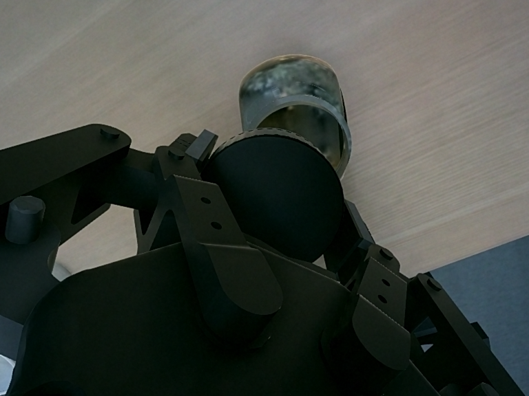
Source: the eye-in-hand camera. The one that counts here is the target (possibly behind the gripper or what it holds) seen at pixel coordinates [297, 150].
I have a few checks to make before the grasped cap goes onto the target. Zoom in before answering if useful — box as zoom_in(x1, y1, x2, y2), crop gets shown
zoom_in(130, 70, 380, 320)
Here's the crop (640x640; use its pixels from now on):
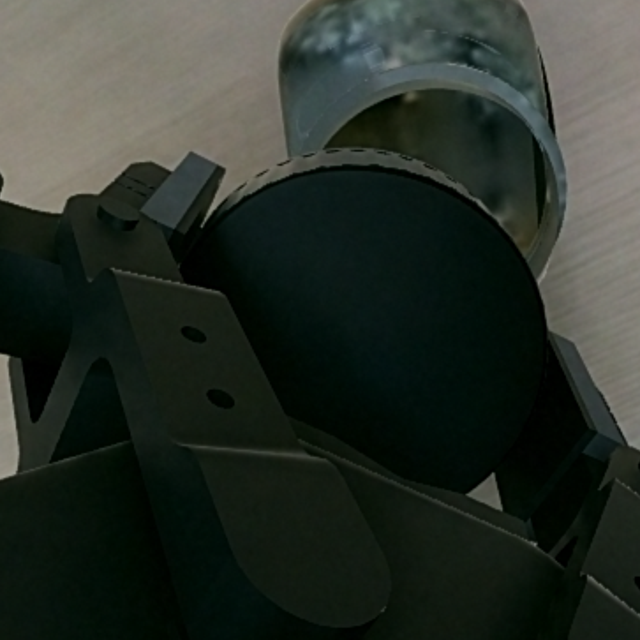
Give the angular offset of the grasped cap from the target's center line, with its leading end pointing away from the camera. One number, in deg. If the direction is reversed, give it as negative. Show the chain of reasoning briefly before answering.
If it were straight, the grasped cap would be seen about 28° from end-on
It's seen about 19° from end-on
Its back end leans 28 - 19 = 9° closer to the camera, so its leading end points farther from the camera
=> 9
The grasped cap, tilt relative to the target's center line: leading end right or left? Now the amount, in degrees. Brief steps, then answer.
Leading end at (350,324)
10 mm back along its center line: (352,342)
If it were straight, that would be at (350,350)
The difference has a component of 3.8 px right
At about 5.77 px/mm, that's 3.8 / 5.77 = 0.7 mm
Its back end leans asin(0.7 / 10) = 4° that way, so its leading end points left
=> 4 deg left
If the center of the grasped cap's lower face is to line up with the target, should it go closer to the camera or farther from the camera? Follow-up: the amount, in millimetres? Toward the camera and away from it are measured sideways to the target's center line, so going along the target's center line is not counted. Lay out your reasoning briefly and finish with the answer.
Leading end at (350,324), target at (427,207)
Gap along the axis ≈ 40.6 mm
Pushed straight on, it lands at (349,241)
Its miss has a component of 24.0 px farther from the camera
Scale that way ≈ 4.15 px/mm
Offset = 24.0 / 4.15 = 5.8 mm
=> 5.8 mm closer
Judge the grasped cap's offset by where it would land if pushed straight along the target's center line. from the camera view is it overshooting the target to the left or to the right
to the left
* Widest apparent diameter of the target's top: 283 px
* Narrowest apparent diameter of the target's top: 264 px
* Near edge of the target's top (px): (413,63)
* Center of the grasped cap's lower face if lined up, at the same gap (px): (446,283)
